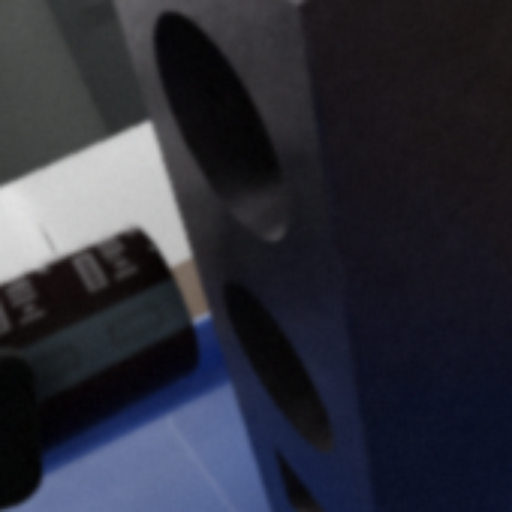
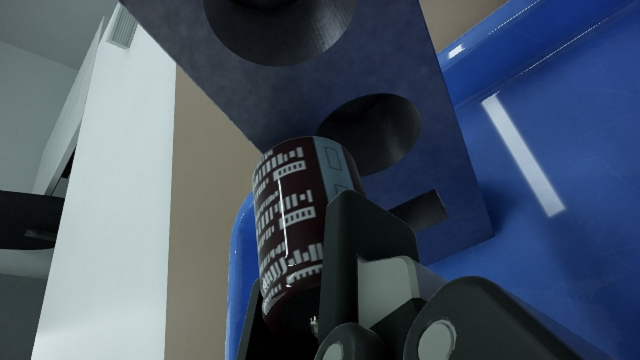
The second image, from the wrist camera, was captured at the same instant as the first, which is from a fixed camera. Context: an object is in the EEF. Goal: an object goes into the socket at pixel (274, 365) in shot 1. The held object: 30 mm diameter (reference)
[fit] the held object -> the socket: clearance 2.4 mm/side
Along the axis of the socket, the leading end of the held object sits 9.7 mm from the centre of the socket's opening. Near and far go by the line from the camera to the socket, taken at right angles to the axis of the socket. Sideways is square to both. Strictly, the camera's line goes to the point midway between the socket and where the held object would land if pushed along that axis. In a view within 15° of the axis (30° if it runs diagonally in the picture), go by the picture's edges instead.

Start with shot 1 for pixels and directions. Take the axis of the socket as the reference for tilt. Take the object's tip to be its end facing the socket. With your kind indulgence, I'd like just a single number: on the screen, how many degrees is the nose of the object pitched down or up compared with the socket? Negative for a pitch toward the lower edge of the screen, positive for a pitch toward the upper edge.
-4°

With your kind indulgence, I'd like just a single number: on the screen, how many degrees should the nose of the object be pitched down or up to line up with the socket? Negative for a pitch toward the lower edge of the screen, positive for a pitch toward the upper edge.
+4°

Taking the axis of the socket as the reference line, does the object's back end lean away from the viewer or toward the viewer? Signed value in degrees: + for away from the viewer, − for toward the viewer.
-3

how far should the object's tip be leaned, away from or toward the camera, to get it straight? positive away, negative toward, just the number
-3°

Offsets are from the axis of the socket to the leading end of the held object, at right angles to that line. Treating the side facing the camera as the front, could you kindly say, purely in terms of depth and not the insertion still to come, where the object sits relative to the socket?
Behind it

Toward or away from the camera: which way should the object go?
Toward the camera
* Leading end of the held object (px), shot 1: x=164, y=295
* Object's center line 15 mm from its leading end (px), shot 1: x=85, y=334
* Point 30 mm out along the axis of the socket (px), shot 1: x=120, y=470
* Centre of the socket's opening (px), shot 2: x=367, y=139
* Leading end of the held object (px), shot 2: x=304, y=174
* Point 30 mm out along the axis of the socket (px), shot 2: x=400, y=215
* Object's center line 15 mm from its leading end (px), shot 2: x=311, y=213
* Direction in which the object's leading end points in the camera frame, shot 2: [-0.16, -0.70, 0.70]
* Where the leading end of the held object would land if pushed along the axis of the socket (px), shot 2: x=297, y=151
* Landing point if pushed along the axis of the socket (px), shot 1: x=210, y=269
